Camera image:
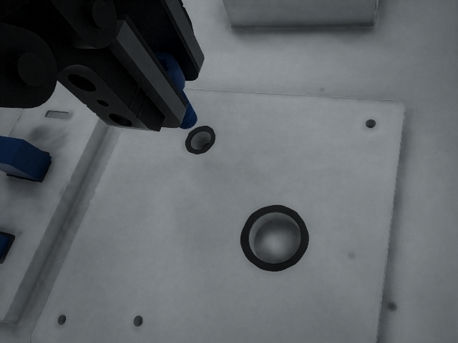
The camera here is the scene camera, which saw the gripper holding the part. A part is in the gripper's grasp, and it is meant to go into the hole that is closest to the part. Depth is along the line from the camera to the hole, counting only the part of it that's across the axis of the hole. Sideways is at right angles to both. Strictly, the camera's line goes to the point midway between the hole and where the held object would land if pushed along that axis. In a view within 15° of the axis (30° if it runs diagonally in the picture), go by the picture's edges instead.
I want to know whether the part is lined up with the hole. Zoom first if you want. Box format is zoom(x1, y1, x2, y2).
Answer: zoom(160, 70, 260, 170)
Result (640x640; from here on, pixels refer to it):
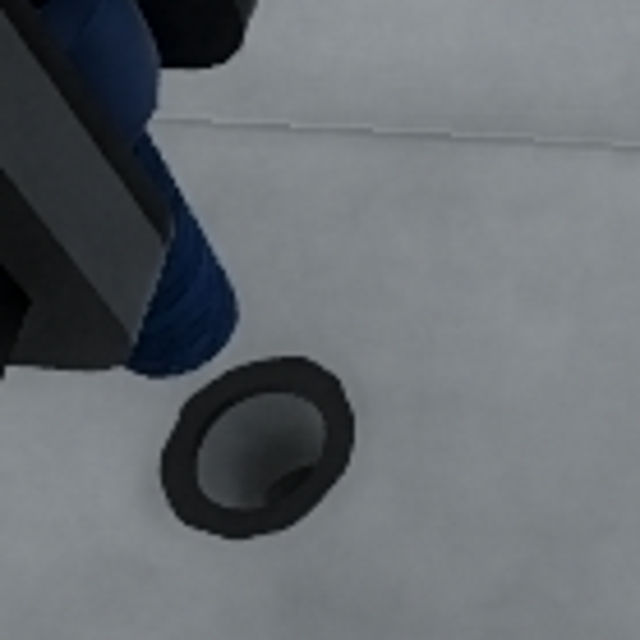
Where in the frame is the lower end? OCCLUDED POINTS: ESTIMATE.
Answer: (168,319)
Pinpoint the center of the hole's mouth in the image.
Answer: (257,446)
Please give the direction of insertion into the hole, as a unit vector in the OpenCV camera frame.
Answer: [0.29, 0.42, 0.86]
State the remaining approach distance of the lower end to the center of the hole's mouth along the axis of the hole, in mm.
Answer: 13.9 mm
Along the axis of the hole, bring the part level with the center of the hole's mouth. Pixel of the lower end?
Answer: (256,441)
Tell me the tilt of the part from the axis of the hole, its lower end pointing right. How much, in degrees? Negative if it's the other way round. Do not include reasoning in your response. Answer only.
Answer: -4
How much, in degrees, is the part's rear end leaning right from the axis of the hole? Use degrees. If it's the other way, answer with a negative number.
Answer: +4
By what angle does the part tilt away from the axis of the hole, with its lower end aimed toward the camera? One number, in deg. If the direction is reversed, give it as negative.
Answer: -4
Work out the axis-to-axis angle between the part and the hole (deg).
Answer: 6
